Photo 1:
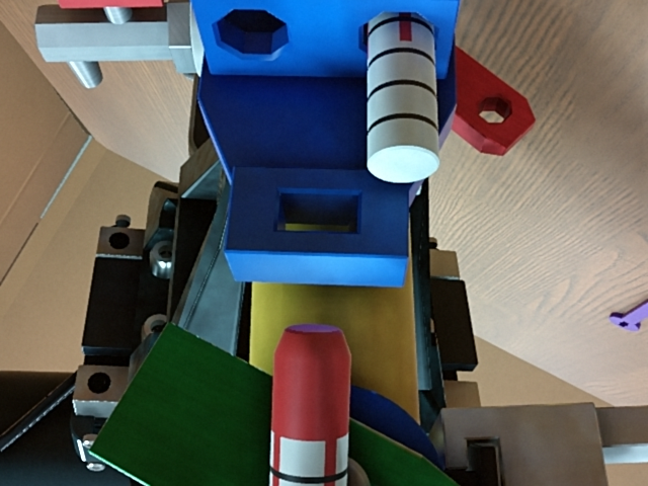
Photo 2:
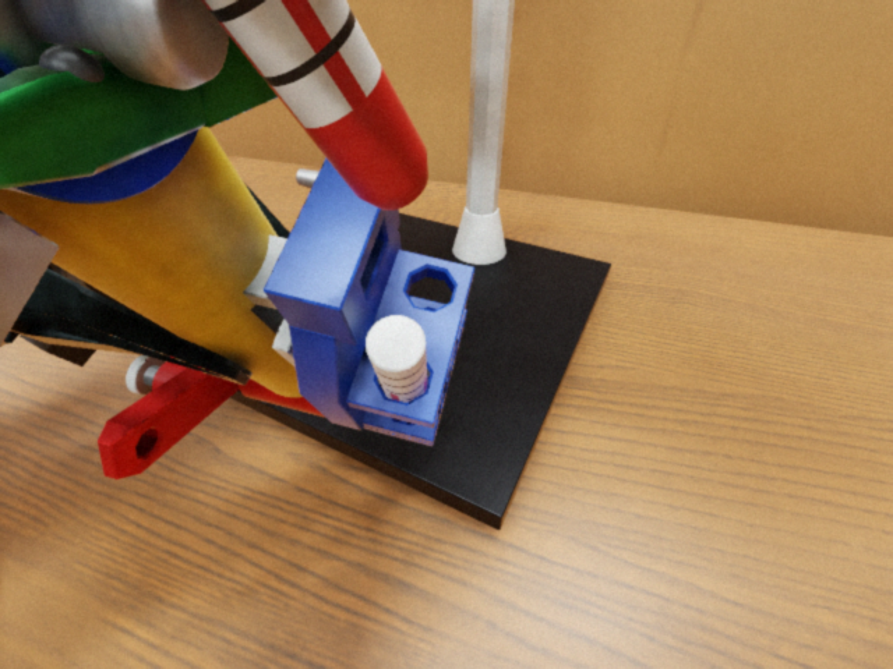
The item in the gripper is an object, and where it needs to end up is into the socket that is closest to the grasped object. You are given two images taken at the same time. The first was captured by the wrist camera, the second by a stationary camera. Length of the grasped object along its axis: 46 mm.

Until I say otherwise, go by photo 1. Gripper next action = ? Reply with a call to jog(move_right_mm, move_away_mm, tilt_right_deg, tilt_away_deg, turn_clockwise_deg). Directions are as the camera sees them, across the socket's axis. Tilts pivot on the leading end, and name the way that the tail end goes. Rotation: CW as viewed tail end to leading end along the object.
jog(-9.9, 0.8, -2, -26, 0)

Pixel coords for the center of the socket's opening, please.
(253, 35)

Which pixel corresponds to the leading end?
(313, 328)

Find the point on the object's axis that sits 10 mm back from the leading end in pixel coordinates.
(310, 413)

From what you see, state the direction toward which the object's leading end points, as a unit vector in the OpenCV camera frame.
[0.03, -1.00, -0.04]

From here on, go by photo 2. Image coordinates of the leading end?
(402, 188)

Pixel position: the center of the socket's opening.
(430, 287)

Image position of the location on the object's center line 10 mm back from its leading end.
(350, 111)

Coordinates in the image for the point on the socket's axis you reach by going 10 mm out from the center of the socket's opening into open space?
(430, 263)

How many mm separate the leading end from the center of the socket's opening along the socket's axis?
41.8 mm

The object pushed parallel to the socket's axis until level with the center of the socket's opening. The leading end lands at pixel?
(416, 329)

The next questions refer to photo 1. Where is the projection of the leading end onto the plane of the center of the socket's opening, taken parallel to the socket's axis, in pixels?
(325, 37)
